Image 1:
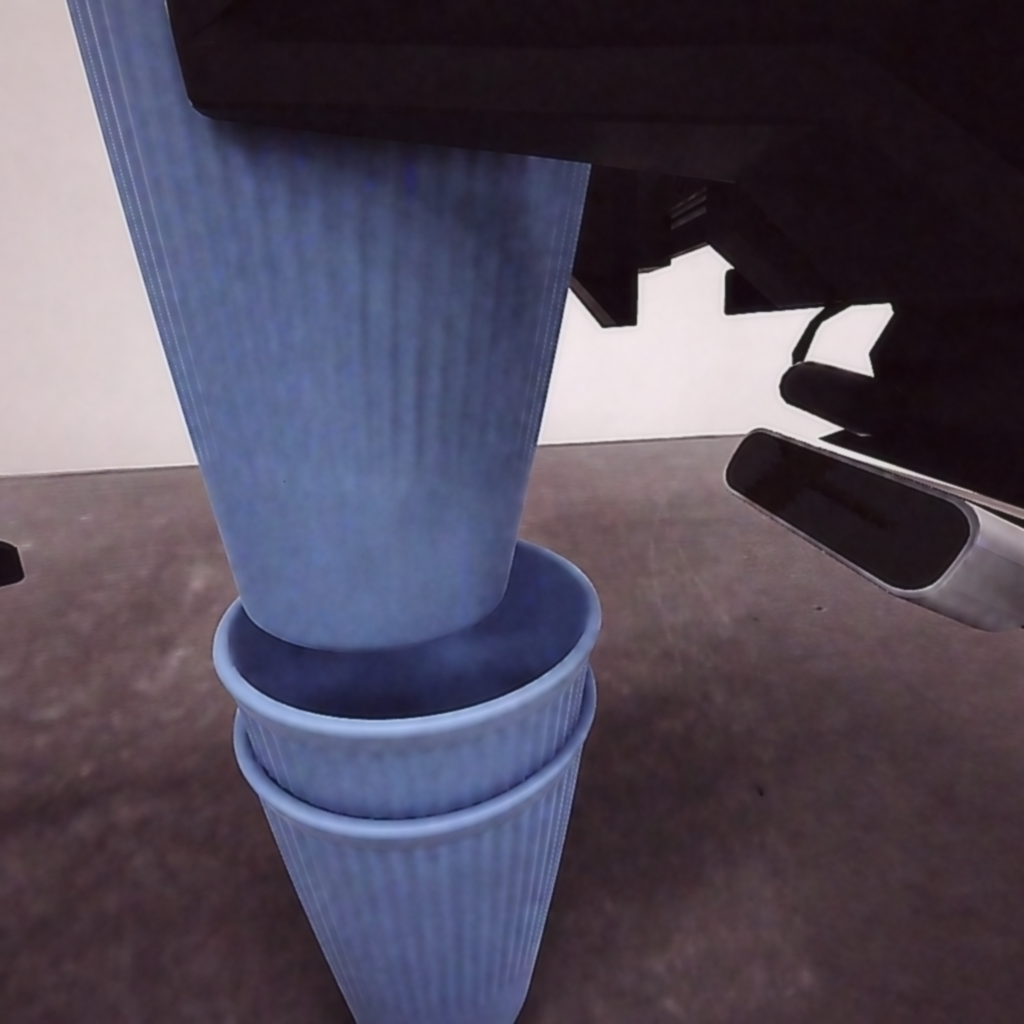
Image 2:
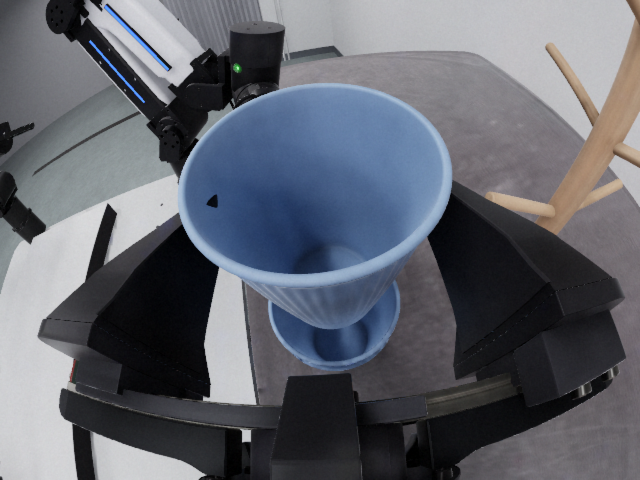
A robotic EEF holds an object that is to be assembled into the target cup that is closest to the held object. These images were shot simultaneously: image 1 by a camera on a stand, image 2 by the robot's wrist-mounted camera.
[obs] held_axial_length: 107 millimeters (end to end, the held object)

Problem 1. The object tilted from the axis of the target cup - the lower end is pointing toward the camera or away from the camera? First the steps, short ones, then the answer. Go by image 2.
If it were straight, the object would be seen about 25° from end-on
It's seen about 21° from end-on
Its tail end leans 25 - 21 = 4° toward the camera, so its lower end points away from the camera
Answer: Away
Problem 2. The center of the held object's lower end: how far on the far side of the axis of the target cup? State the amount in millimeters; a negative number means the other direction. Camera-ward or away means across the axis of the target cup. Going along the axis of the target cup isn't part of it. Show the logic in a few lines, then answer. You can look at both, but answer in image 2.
Image 2: lower end at [331, 285], target cup at [333, 299]
Image 1: lower end at [382, 581], target cup at [417, 596]
Let g be the gap along the axis, d the offset away from image 2's camera, and s the offset to the right in image 2
s ≈ 0.5 mm
In image 2 it looks 8.6 mm out along the axis: 0.37 g + 0.93 d = 8.6
In image 1 it looks 3.9 mm out along the axis: 0.87 g + 0.49 s = 3.9
Solving: g = 4.2 mm, d = 7.6 mm
Answer: +7.6
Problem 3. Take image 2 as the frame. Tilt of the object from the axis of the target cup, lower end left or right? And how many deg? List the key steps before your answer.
Lower end at [331, 285]
50 mm back along its center line: [324, 245]
If it were straight, that would be at [323, 240]
The difference has a component of 0.6 px right
At about 2.2 px/mm, that's 0.6 / 2.2 = 0.3 mm
Its tail end leans asin(0.3 / 50) = 0° that way
Answer: 0°
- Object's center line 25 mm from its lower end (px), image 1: [379, 473]
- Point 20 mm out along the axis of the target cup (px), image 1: [412, 514]
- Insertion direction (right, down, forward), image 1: [0.00, 0.94, 0.35]
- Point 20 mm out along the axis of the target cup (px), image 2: [330, 285]
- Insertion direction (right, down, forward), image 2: [0.11, 0.55, 0.83]
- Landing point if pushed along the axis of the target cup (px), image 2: [332, 287]
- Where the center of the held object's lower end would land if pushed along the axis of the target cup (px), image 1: [383, 598]
